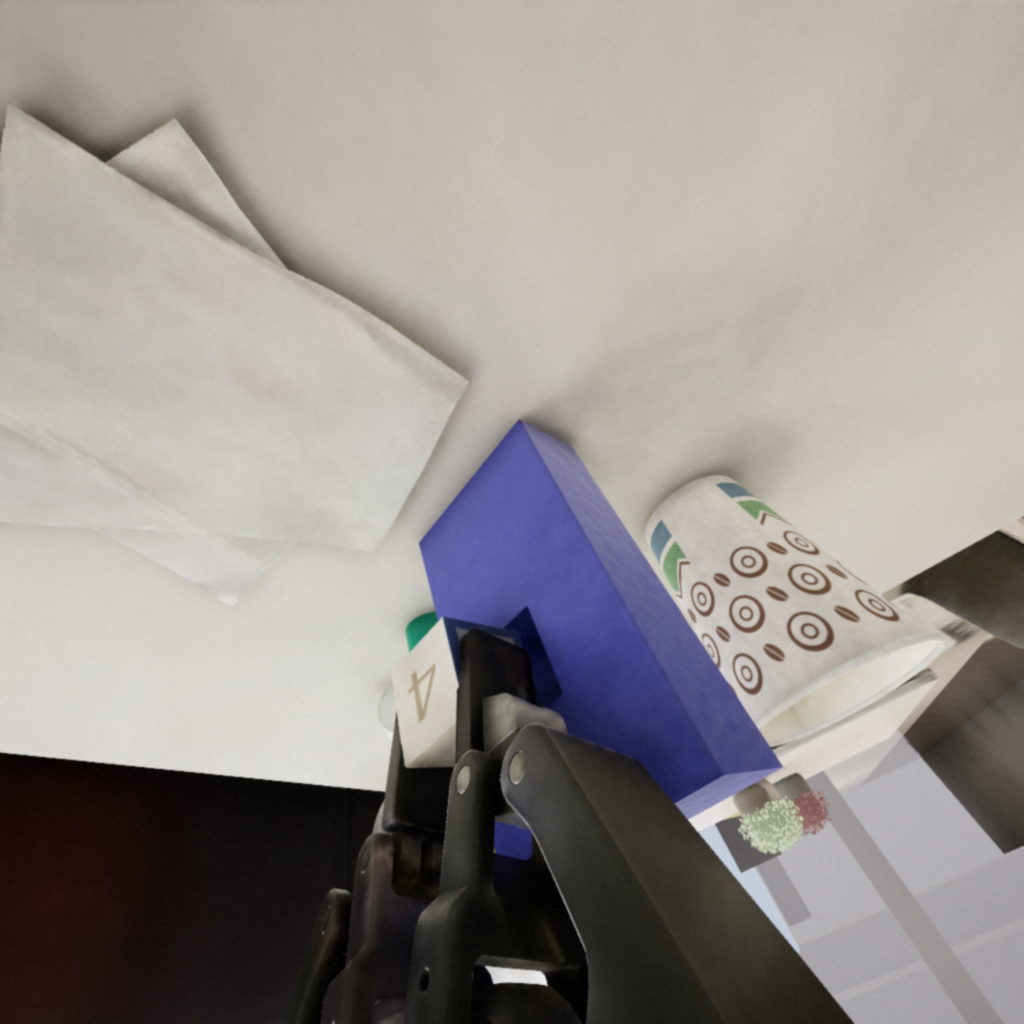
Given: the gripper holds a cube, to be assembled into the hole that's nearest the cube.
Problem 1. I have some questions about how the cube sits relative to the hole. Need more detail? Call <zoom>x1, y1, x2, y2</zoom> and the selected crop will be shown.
<zoom>280, 530, 650, 900</zoom>
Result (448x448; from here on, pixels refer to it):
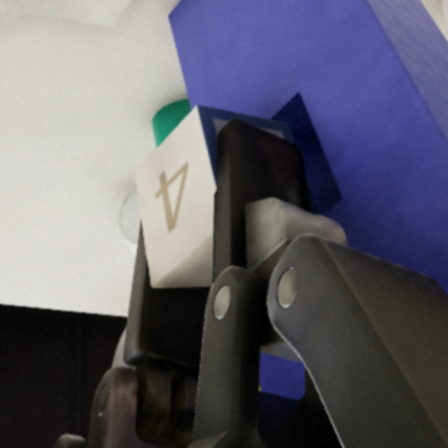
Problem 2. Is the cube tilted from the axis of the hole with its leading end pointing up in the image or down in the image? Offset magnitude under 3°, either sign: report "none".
none
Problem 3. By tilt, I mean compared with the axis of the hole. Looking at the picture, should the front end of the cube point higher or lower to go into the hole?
higher
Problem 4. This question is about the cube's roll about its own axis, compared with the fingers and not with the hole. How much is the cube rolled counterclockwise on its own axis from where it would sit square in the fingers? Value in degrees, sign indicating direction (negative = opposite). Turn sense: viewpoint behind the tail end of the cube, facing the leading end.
-0.3
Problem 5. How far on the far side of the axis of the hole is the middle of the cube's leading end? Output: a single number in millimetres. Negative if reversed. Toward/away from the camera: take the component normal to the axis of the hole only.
+2.8
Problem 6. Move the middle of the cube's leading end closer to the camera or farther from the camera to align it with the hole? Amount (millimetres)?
closer, 2.8 mm
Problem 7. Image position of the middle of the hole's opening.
(281, 174)
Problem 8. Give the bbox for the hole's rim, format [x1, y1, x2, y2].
[233, 91, 342, 261]
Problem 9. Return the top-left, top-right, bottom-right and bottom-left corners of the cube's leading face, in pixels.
(225, 181), (288, 121), (326, 227), (251, 287)
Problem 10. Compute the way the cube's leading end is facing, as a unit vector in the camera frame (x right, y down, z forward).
[0.74, 0.30, 0.60]
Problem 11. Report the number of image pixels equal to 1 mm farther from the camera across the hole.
2.5
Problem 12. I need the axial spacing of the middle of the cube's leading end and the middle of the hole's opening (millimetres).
0.9 mm
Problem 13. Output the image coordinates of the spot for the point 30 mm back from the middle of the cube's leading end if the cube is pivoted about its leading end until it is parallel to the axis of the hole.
(174, 197)
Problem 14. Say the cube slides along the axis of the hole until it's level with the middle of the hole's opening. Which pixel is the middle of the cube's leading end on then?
(272, 202)
